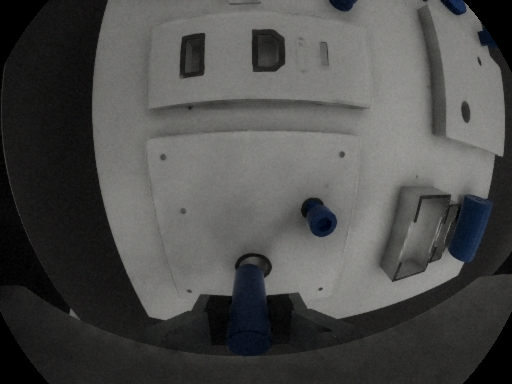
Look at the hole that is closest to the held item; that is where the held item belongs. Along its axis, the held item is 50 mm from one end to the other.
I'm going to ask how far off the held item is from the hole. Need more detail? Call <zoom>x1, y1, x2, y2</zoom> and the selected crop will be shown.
<zoom>190, 224, 350, 384</zoom>
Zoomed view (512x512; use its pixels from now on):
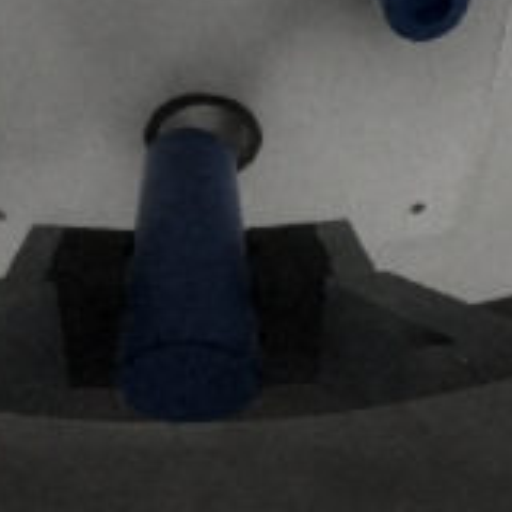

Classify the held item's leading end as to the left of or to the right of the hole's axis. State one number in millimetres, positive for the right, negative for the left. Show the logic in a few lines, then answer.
Leading end at (189, 165), hole at (203, 140)
Gap along the axis ≈ 8.2 mm
Pushed straight in, it lands at (190, 136)
Its miss has a component of 13.5 px to the left
Scale that way ≈ 5.38 px/mm
Offset = 13.5 / 5.38 = 2.5 mm
Answer: -2.5

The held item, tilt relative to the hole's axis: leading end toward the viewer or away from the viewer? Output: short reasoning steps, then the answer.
Leading end at (189, 165)
30 mm back along its center line: (189, 277)
If it were straight, that would be at (186, 302)
The difference has a component of 22.6 px toward the viewer
At about 4.1 px/mm, that's 22.6 / 4.1 = 5.5 mm
Its rear end leans asin(5.5 / 30) = 11° that way, so its leading end points away from the viewer
Answer: away

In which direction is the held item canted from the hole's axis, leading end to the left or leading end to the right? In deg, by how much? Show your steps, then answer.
Leading end at (189, 165)
30 mm back along its center line: (189, 277)
If it were straight, that would be at (186, 302)
The difference has a component of 3.0 px to the right
At about 7.39 px/mm, that's 3.0 / 7.39 = 0.4 mm
Its rear end leans asin(0.4 / 30) = 1° that way, so its leading end points to the left
Answer: left, 1 deg
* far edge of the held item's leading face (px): (189, 202)
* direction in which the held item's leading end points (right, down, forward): [-0.03, -0.12, 0.99]
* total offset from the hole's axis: 2.7 mm
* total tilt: 11 deg
